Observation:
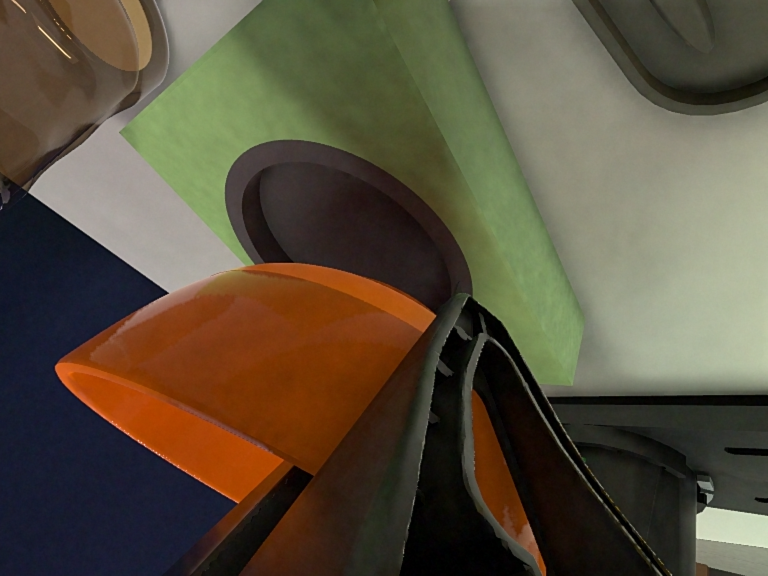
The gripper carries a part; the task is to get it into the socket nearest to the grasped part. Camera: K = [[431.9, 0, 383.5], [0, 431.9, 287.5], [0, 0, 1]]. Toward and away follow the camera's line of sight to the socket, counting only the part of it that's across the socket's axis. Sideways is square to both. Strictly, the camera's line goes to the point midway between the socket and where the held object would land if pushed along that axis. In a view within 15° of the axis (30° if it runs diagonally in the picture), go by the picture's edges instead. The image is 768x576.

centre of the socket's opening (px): (341, 262)
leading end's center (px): (378, 333)
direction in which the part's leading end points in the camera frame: [0.40, -0.72, 0.56]
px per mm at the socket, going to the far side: 1.6

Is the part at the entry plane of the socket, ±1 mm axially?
no
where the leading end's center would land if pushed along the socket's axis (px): (407, 280)
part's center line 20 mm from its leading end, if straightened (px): (349, 387)

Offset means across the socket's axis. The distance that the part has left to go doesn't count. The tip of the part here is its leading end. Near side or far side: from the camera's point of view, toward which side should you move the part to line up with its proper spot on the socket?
Far side

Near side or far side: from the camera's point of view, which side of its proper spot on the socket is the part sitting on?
Near side

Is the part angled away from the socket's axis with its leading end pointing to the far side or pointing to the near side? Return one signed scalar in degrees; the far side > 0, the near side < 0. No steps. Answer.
0

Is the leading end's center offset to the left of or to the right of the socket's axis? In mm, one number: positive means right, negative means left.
23
